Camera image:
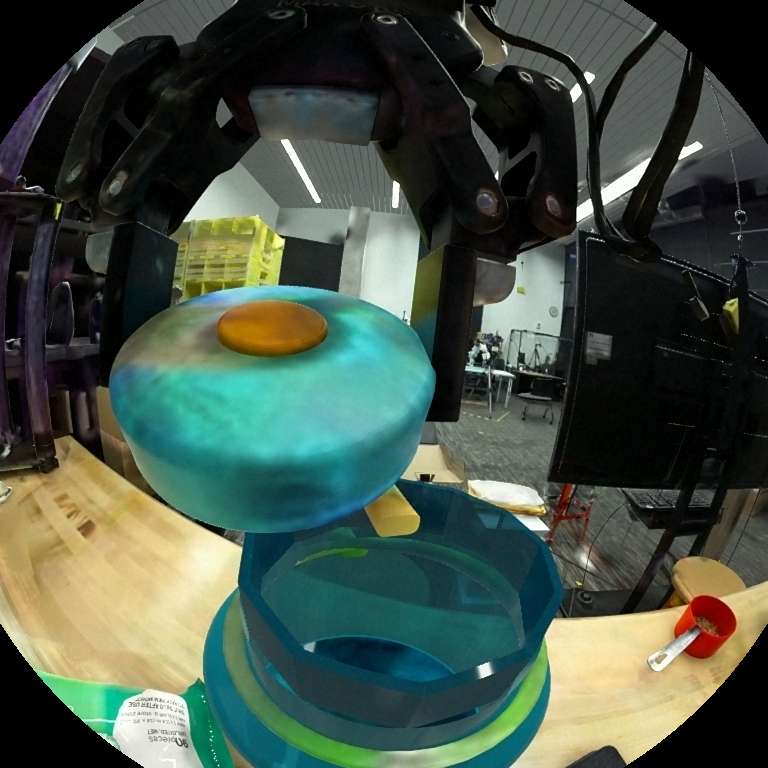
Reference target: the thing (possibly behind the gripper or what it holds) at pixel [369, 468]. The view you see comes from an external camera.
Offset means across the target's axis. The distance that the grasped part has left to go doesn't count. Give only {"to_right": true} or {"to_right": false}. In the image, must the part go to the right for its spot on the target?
{"to_right": true}
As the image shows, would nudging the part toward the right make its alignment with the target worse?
No
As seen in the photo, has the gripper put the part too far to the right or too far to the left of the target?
It has put it too far to the left.
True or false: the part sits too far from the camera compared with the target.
False
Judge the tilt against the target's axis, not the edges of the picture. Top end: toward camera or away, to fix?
away
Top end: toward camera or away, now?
toward
